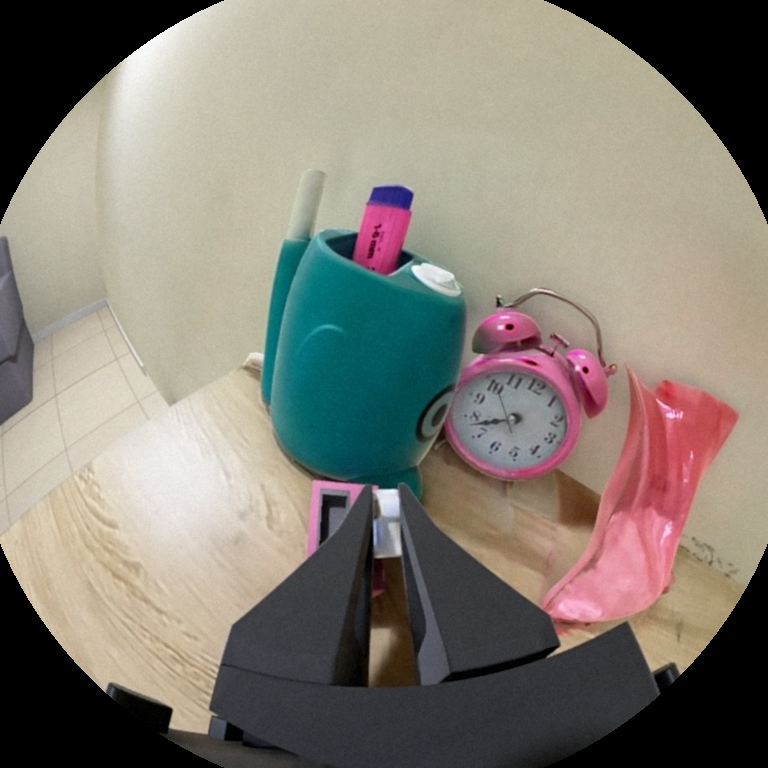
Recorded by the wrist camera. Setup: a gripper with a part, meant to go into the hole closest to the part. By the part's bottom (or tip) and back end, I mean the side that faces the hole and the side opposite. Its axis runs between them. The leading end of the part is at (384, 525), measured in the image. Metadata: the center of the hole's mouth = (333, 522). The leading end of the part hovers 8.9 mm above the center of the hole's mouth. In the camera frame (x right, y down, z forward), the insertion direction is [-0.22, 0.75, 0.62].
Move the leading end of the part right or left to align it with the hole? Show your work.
Bottom at (384, 525), hole at (333, 522)
Gap along the axis ≈ 8.9 mm
Pushed straight in, it lands at (379, 533)
Its miss has a component of 46.3 px right
Scale that way ≈ 2.41 px/mm
Offset = 46.3 / 2.41 = 19.2 mm
Answer: left
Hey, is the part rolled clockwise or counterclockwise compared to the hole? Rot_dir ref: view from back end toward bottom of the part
counterclockwise
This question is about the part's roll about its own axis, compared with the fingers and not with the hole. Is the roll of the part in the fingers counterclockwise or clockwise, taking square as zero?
counterclockwise
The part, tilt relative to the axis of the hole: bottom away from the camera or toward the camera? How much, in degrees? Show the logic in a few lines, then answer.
Bottom at (384, 525)
10 mm back along its center line: (388, 520)
If it were straight, that would be at (390, 515)
The difference has a component of 4.8 px toward the camera
At about 2.39 px/mm, that's 4.8 / 2.39 = 2.0 mm
Its back end leans asin(2.0 / 10) = 12° that way, so its bottom points away from the camera
Answer: 12 deg away
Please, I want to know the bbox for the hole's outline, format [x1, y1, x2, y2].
[318, 493, 347, 554]
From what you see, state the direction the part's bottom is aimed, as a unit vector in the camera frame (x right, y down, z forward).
[-0.14, 0.63, 0.76]
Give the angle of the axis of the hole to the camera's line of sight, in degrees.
22
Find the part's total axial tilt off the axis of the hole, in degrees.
12
